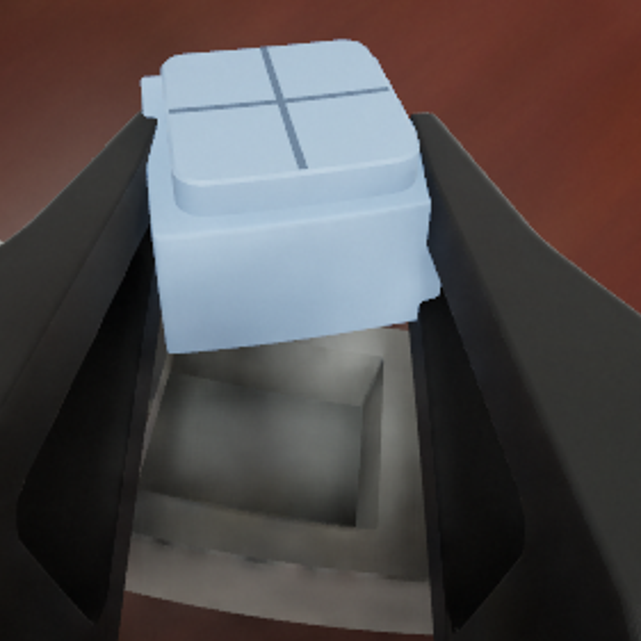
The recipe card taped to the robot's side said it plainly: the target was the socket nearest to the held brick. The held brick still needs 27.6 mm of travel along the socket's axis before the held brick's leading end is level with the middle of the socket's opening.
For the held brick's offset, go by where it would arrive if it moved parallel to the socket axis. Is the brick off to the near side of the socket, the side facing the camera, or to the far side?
far
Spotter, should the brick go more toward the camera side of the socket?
Yes
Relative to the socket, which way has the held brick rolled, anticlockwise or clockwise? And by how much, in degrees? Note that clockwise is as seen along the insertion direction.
anticlockwise, 17 deg
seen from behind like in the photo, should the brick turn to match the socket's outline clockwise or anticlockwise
clockwise
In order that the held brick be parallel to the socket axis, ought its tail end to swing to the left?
no
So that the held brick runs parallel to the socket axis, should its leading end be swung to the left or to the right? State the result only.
left
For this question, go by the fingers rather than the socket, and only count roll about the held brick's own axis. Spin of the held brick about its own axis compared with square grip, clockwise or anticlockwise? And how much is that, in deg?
anticlockwise, 12 deg
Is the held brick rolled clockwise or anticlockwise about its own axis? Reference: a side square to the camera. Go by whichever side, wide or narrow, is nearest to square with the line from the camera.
anticlockwise
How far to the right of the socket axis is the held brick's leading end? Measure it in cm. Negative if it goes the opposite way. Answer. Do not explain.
-0.4
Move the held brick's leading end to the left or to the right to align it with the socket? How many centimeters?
right, 0.4 cm
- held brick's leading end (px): x=281, y=250
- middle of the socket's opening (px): x=268, y=420
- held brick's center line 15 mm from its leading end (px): x=281, y=162
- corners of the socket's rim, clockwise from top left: x=177, y=318, x=383, y=356, x=377, y=530, x=128, y=486
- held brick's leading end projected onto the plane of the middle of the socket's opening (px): x=250, y=373
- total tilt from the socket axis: 10 deg
